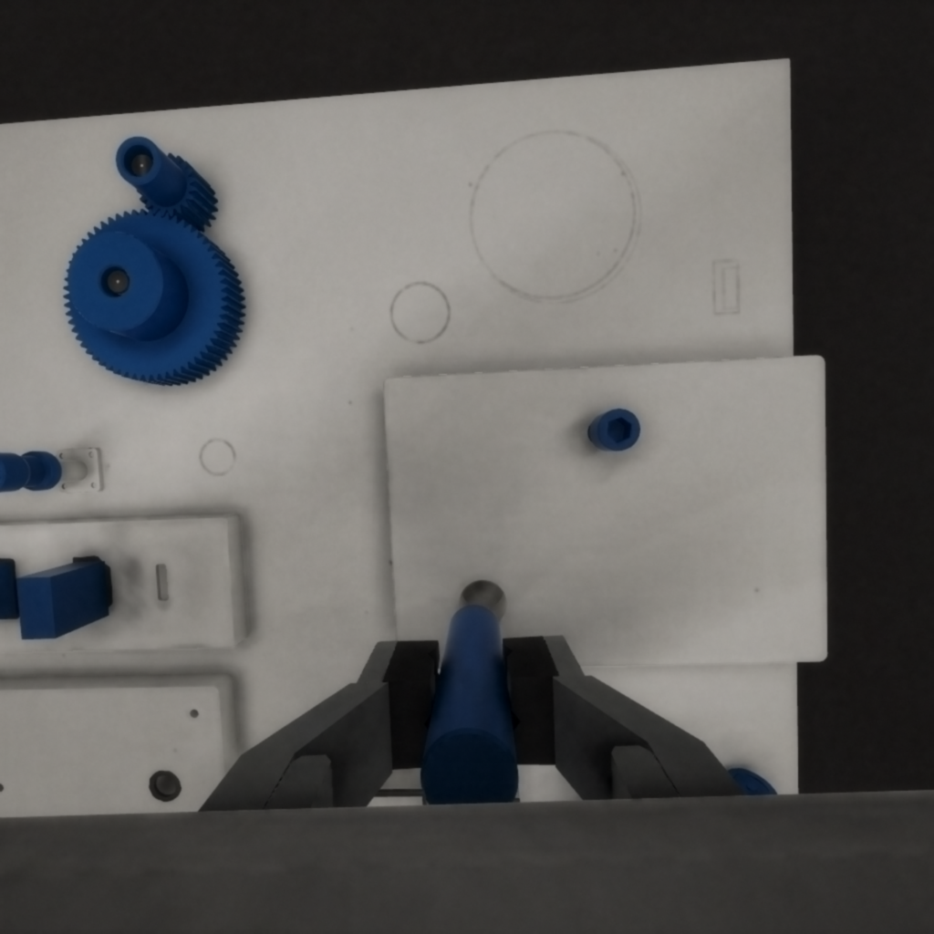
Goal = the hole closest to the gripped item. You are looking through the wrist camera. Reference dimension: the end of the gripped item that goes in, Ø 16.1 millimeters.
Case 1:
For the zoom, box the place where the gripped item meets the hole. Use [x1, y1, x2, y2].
[330, 510, 620, 800]
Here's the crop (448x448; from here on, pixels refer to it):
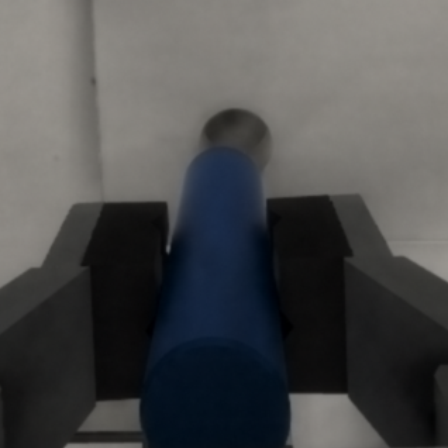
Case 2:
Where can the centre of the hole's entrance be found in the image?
[235, 145]
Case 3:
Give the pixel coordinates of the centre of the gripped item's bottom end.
[222, 185]
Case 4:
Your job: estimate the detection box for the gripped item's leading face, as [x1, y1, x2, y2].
[183, 145, 262, 225]
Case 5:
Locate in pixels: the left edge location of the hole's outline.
[199, 144]
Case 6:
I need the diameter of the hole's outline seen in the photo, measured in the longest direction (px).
73 px
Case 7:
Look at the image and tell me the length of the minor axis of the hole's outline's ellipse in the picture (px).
70 px
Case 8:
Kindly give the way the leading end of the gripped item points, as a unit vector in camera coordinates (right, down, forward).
[0.04, 0.01, 1.00]
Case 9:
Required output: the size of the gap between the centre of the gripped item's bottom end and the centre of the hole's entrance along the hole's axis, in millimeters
14.8 mm
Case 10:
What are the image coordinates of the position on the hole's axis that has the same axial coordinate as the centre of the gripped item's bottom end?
[236, 177]
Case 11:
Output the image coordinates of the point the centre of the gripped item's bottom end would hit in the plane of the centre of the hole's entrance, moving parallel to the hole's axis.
[223, 151]
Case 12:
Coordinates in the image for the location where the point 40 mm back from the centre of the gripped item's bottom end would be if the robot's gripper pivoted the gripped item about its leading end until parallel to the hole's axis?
[219, 354]
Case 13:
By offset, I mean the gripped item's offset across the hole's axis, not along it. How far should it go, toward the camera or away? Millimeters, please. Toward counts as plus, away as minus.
+1.7 mm
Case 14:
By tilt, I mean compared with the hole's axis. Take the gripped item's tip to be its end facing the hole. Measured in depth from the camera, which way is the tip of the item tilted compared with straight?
Away from the camera
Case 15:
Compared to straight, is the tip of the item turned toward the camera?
No
